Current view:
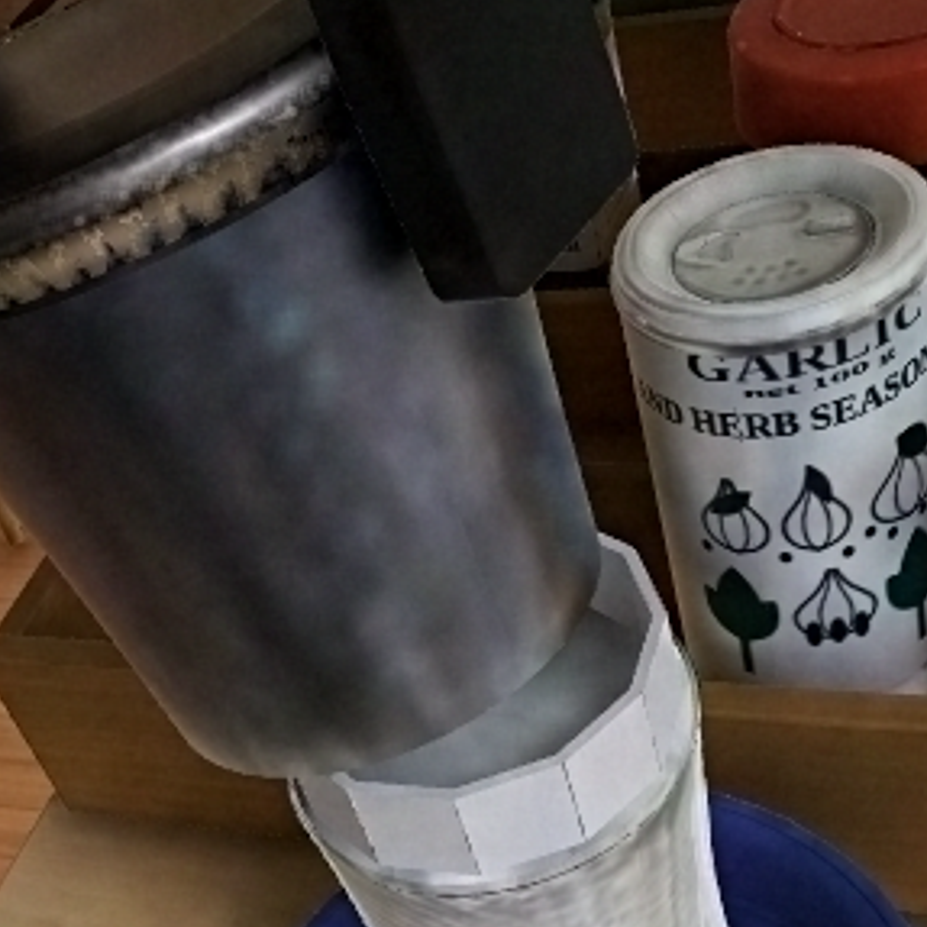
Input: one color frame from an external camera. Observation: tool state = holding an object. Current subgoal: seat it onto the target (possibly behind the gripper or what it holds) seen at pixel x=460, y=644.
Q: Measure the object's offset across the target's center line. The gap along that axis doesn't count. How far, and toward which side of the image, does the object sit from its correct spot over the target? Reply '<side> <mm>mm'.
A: left 7.1mm

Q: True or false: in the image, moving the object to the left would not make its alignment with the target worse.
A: False

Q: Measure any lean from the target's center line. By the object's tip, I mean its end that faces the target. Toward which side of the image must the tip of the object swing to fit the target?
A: Left

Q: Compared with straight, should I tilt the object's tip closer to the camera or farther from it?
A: Farther from the camera.

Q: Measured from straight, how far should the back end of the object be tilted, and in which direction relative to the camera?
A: 9°, toward the camera

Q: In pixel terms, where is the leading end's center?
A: (381, 619)

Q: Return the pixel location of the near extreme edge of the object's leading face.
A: (419, 750)

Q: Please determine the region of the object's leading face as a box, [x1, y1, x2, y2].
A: [175, 483, 601, 779]

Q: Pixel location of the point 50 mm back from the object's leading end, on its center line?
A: (169, 185)

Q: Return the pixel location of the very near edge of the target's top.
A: (514, 785)

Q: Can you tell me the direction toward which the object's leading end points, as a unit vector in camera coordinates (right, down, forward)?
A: [0.39, 0.74, 0.54]

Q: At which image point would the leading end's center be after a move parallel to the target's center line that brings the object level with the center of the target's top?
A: (400, 669)
